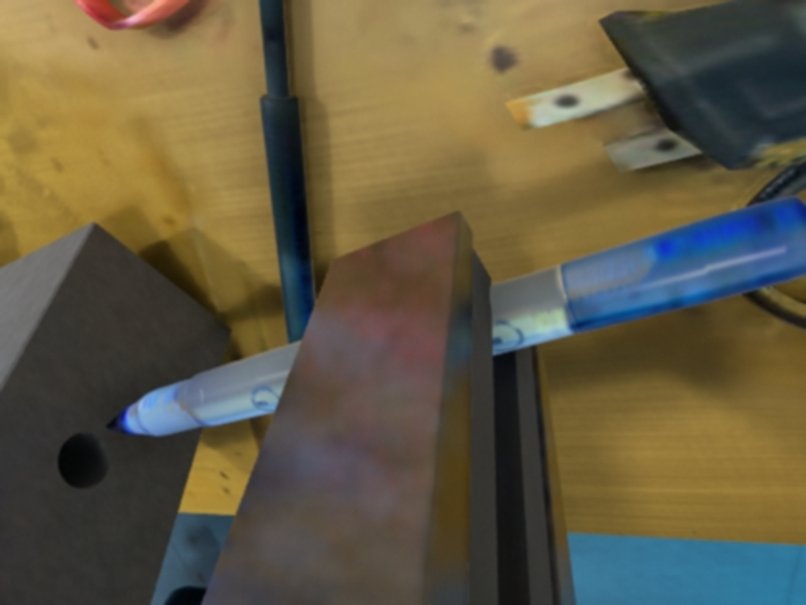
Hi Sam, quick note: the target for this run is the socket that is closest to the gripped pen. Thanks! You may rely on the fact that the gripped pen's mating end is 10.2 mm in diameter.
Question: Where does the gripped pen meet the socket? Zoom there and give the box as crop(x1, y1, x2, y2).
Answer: crop(40, 320, 240, 520)
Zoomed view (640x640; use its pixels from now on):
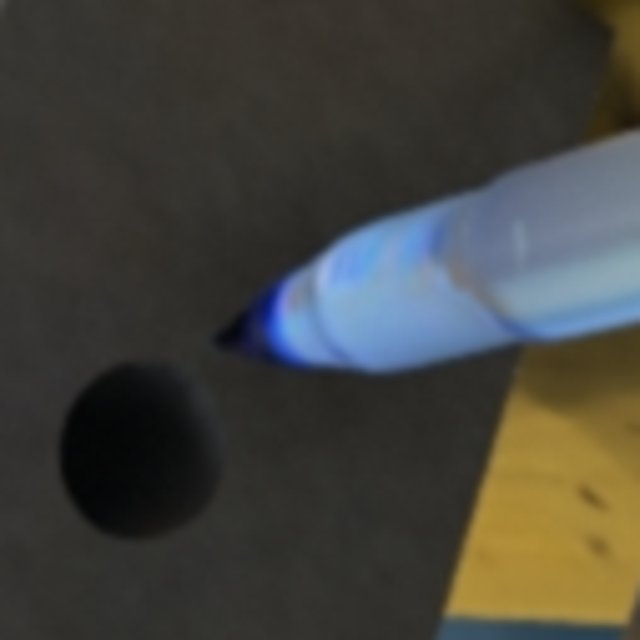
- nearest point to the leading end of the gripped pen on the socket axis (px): (187,438)
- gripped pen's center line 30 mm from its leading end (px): (557,249)
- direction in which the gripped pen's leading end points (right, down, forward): [-0.87, 0.27, 0.42]

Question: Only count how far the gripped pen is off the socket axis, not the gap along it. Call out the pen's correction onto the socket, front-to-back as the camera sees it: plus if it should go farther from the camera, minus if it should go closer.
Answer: -3.1 mm

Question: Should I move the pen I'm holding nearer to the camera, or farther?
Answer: I should move it nearer.
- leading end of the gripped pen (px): (215,344)
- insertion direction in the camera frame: [-0.87, 0.27, 0.41]
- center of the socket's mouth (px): (146,448)
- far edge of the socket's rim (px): (225,426)

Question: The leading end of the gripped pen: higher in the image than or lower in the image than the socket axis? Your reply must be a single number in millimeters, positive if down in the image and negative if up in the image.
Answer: -5.3

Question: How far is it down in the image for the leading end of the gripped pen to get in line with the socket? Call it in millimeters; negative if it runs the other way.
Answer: 5.3
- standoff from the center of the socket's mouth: 3.9 mm

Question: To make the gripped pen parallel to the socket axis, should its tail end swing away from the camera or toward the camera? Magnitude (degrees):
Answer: away, 1°
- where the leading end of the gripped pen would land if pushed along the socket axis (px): (175,355)
